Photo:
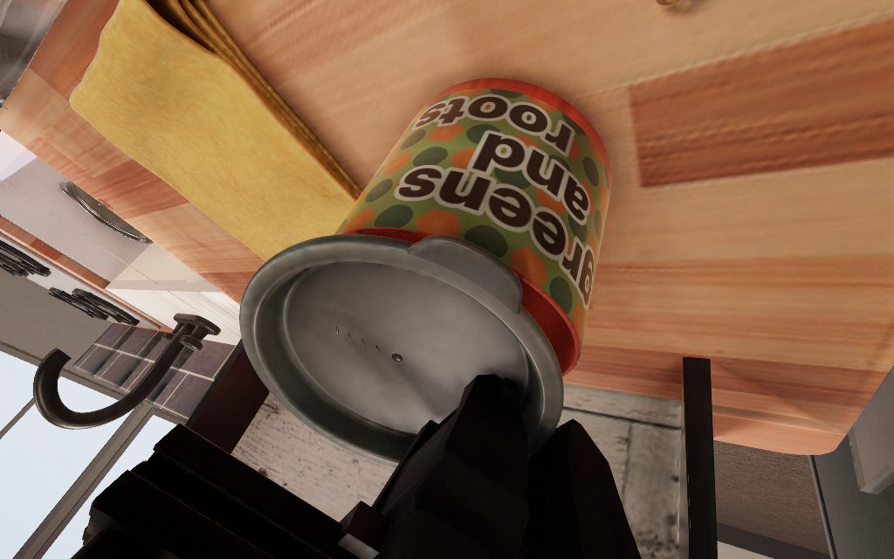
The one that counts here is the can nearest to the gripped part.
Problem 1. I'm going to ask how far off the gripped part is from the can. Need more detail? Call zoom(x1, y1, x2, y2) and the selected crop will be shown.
zoom(170, 0, 680, 510)
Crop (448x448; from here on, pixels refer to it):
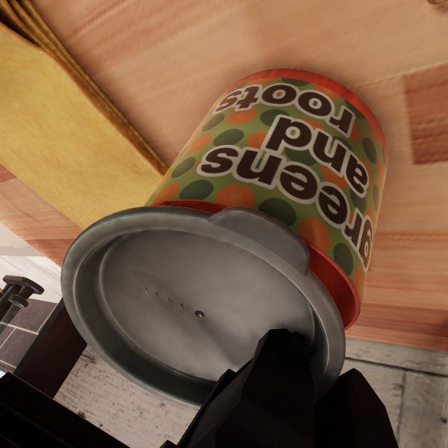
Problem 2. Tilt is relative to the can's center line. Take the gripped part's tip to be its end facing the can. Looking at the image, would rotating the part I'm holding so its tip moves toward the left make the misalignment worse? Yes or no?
Yes
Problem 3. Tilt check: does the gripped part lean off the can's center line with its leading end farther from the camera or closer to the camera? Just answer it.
Farther
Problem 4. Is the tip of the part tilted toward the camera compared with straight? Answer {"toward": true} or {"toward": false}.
{"toward": false}
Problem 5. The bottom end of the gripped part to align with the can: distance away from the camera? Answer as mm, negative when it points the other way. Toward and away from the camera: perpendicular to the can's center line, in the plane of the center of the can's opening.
+2.8
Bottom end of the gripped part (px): (203, 316)
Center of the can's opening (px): (237, 283)
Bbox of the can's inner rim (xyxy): [135, 204, 355, 336]
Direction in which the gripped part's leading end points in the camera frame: [0.23, -0.57, 0.79]
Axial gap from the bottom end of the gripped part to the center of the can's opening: 13.0 mm
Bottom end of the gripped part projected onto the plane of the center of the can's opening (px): (223, 272)
